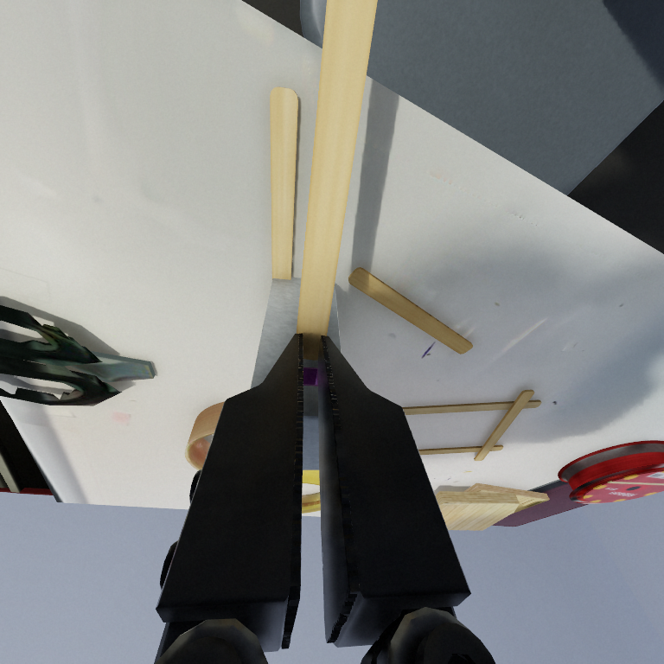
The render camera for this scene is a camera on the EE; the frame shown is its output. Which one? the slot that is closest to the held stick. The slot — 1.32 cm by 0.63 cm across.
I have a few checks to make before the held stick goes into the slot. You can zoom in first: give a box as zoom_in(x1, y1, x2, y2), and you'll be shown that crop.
zoom_in(220, 250, 380, 410)
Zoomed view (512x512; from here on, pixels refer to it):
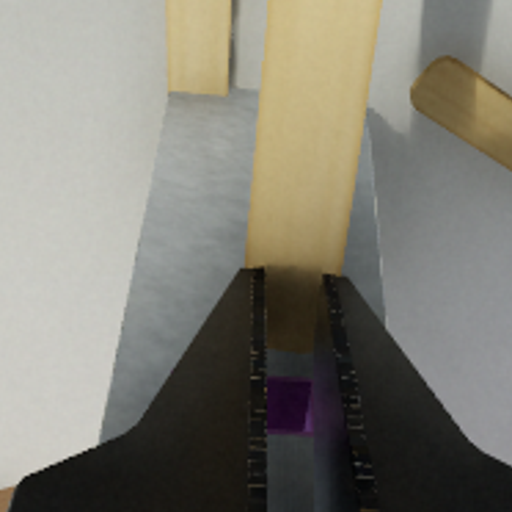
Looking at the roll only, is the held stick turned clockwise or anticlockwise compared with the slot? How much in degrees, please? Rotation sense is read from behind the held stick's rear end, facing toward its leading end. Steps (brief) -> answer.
Across its leading end, its midline runs from (241, 339) to (326, 352)
Matched to the slot, that would run from (241, 342) to (326, 349)
So it's rolled about 7° clockwise
So: Clockwise, 7°
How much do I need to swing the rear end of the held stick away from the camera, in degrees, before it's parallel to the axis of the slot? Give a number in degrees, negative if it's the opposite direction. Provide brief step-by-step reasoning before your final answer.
If it were straight, the held stick would be seen about 42° from end-on
It's seen about 56° from end-on
Its rear end leans 56 - 42 = 14° further from the camera, so its leading end points nearer to the camera
So: -14
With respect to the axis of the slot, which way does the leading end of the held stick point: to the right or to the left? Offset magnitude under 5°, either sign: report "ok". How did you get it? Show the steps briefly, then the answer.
Leading end at (283, 346)
20 mm back along its center line: (308, 146)
If it were straight, that would be at (304, 174)
The difference has a component of 2.2 px to the right
At about 12.36 px/mm, that's 2.2 / 12.36 = 0.2 mm
Its rear end leans asin(0.2 / 20) = 1° that way, so its leading end points to the left
So: ok
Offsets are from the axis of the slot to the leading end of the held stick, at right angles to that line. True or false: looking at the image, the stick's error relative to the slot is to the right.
True
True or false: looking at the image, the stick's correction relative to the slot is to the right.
False
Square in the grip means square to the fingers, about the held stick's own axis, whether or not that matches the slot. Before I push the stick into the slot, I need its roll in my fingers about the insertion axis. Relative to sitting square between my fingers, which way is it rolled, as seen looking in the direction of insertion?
Clockwise
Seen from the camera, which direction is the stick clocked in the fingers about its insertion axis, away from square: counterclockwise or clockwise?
clockwise
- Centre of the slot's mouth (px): (246, 403)
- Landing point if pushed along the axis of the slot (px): (276, 407)
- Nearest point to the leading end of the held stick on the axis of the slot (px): (251, 341)
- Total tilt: 14°
